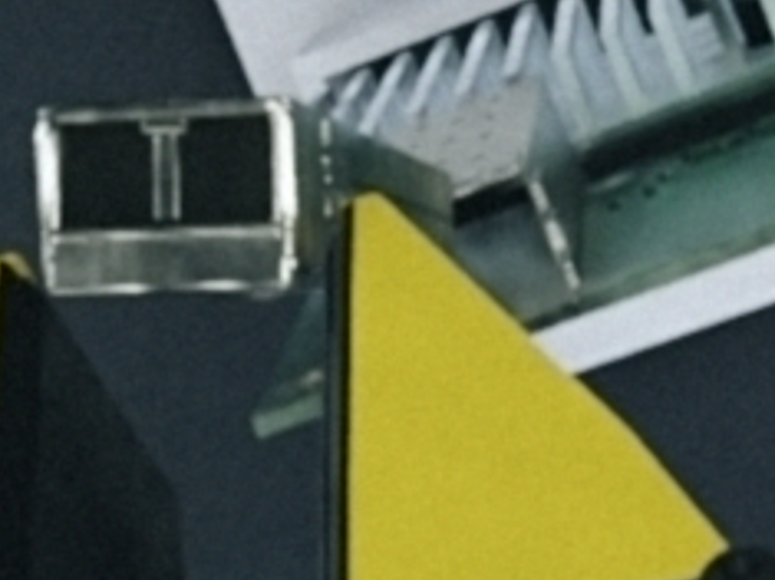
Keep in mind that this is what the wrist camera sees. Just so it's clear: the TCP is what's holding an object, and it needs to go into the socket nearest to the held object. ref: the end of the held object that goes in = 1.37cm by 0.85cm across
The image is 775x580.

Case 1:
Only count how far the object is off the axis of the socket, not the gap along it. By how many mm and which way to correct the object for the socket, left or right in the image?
6.5 mm right
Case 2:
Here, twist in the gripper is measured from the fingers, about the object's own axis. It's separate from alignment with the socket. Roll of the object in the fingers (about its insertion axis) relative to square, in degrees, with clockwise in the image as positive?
11°
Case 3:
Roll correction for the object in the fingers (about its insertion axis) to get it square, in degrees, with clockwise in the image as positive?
-11°
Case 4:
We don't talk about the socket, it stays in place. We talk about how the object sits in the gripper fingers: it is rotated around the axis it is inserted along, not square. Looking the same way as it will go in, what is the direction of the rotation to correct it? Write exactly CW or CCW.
CCW
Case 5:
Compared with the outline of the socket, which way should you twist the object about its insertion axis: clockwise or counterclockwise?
Twist it counterclockwise.
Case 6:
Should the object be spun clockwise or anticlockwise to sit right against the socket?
anticlockwise
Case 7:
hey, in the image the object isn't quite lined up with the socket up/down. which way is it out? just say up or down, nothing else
up
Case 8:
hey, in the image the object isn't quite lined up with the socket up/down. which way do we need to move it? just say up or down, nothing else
down
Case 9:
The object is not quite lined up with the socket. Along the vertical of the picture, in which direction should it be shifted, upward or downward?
Downward
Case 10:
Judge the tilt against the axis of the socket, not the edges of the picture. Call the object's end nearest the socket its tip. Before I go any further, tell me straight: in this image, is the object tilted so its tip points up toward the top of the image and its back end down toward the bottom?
No
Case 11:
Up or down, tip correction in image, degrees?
Up 13°
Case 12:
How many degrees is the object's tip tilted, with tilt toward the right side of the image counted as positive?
6°
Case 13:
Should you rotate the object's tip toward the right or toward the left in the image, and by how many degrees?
Toward the left, 6°
